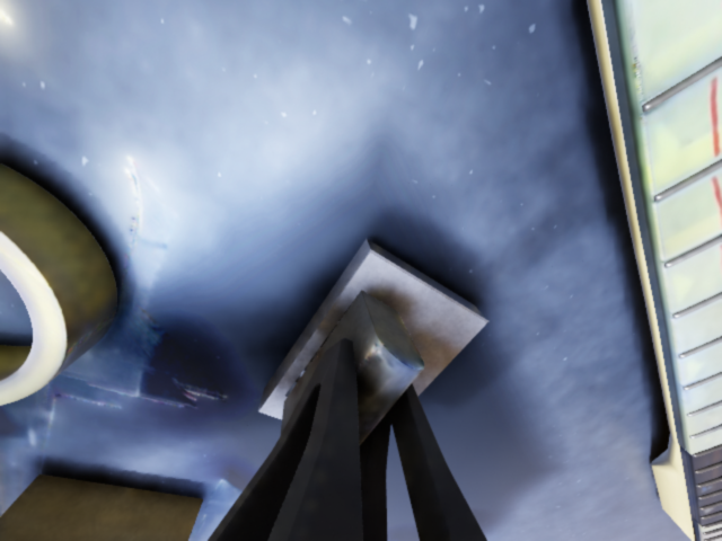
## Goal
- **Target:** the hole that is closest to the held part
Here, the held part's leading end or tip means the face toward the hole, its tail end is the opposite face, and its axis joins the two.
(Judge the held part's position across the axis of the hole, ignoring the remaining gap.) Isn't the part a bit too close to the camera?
Yes
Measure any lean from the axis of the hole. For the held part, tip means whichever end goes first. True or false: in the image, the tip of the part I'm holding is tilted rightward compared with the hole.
False
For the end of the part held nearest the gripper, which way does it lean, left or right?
right
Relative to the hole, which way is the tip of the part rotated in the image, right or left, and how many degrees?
Left, 4 degrees
